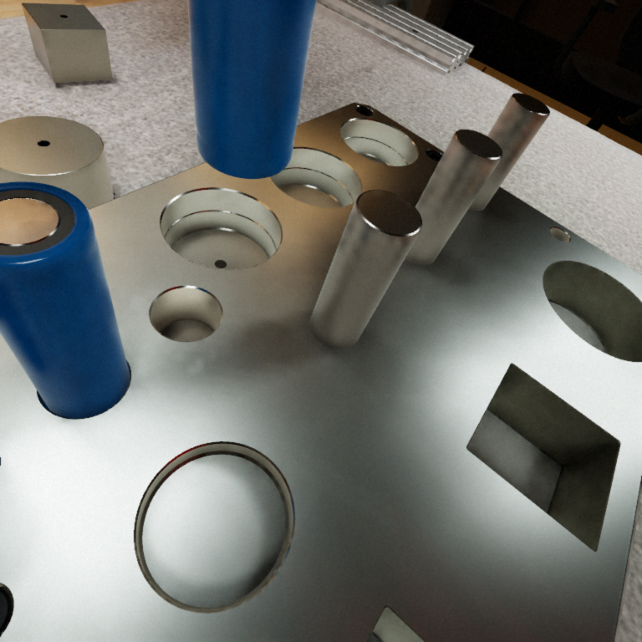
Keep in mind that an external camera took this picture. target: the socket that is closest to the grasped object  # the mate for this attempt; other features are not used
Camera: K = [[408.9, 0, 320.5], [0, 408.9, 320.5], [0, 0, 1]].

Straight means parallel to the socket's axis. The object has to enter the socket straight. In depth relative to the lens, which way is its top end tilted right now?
Toward the lens

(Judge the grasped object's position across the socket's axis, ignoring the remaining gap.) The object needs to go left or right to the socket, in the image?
Left

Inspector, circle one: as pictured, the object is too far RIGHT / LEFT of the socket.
Right

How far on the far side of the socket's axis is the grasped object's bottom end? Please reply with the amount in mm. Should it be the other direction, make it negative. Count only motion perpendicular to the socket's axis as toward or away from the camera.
3

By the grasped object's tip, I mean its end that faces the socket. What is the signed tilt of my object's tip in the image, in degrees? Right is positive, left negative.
3°

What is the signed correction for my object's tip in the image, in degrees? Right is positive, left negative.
-3°
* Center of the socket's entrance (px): (186, 312)
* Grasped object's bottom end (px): (245, 150)
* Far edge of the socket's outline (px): (189, 286)
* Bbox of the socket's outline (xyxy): [150, 287, 221, 340]
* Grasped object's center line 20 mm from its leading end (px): (250, 35)
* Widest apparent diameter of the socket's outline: 71 px
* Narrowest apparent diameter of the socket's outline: 53 px
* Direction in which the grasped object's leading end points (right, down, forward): [-0.19, 0.54, 0.82]
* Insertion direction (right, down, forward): [-0.24, 0.59, 0.77]
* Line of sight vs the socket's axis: 37°
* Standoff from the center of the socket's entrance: 49 mm
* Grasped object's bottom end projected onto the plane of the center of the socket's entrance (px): (228, 305)
